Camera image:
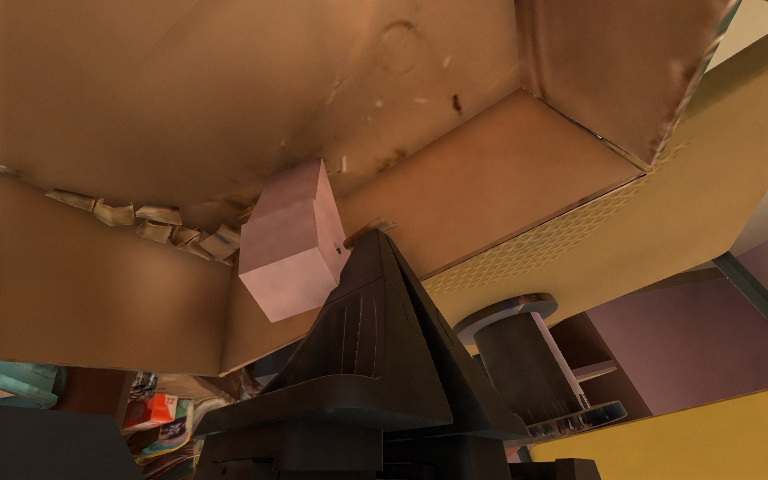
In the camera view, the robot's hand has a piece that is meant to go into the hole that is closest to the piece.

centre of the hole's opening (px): [337, 247]
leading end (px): [344, 245]
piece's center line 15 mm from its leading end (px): [375, 230]
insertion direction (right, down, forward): [-0.94, 0.34, 0.09]
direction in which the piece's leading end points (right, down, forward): [-0.87, 0.43, 0.23]
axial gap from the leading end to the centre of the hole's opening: 1.5 mm
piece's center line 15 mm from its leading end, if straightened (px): [377, 233]
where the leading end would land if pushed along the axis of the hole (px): [341, 247]
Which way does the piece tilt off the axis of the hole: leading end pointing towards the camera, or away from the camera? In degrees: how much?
8 degrees away
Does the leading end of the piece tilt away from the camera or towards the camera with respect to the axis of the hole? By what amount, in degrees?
8 degrees away
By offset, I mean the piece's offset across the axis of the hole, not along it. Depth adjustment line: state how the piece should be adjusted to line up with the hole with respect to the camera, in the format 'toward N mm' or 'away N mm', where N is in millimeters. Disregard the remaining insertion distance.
toward 7.1 mm
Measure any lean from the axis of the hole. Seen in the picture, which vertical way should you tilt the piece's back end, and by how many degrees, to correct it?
Down, 6°
